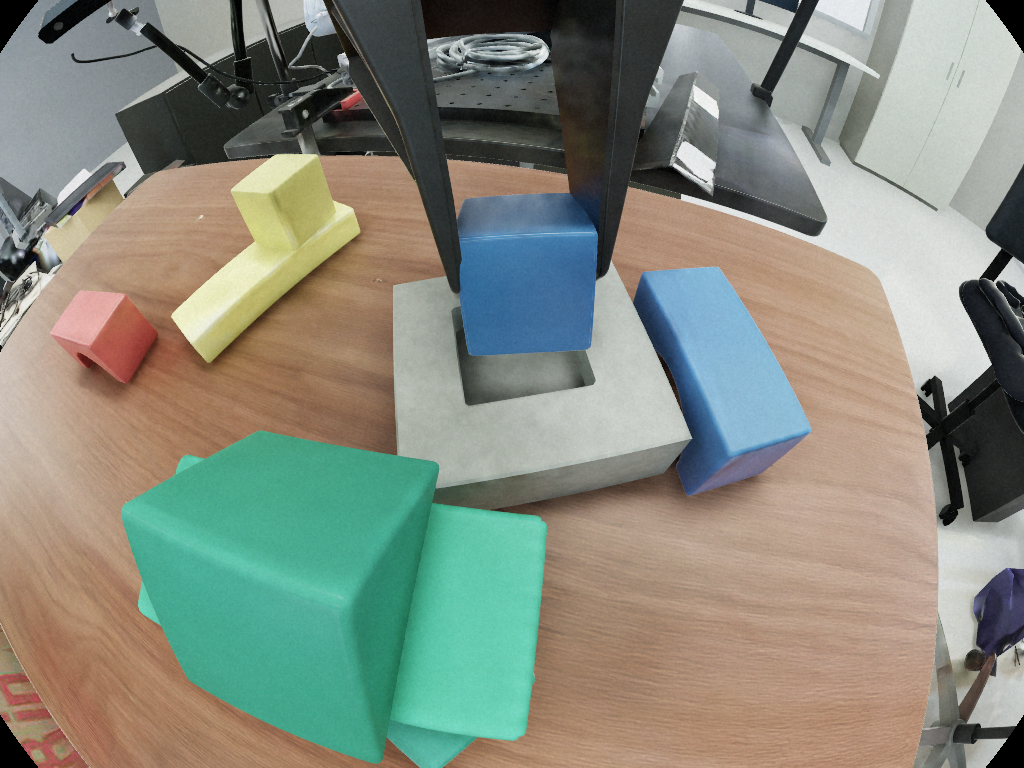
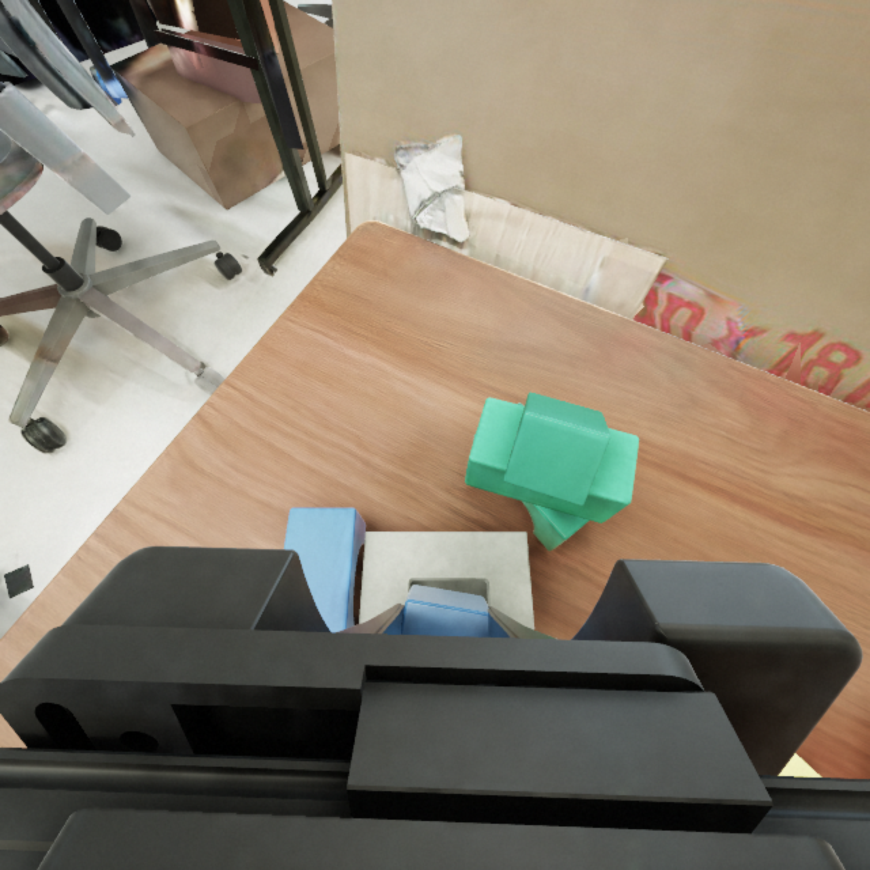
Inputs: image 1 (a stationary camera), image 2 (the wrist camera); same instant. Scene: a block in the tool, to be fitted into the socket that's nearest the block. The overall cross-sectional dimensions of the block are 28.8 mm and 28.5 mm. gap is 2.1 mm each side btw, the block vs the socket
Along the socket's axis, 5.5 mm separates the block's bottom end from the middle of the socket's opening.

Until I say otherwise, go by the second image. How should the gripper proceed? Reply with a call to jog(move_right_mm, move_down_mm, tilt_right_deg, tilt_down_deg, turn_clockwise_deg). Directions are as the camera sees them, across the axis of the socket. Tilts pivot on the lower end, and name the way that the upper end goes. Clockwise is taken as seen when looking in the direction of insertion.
jog(2.7, -2.5, 0, -15, -9)

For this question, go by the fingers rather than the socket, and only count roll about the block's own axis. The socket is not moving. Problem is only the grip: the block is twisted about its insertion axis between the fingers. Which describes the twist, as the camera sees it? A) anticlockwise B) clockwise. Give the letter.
B

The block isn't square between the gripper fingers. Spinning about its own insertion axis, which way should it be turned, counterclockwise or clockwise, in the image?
counterclockwise
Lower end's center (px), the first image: (527, 320)
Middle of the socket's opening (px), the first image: (519, 342)
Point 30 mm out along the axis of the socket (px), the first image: (518, 254)
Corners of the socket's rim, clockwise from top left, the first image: (450, 307), (564, 291), (597, 384), (464, 406)
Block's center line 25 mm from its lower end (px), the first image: (523, 229)
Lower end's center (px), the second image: (442, 628)
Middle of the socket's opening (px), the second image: (449, 621)
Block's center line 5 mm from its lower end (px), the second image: (442, 631)
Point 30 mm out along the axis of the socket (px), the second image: (450, 618)
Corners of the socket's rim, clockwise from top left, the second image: (408, 577), (489, 578), (493, 668), (405, 667)
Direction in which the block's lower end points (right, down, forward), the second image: [0.02, 0.16, 0.99]
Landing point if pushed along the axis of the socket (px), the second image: (442, 628)
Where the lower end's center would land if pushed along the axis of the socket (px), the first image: (527, 334)

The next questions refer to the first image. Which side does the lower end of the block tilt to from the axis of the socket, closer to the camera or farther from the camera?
Closer
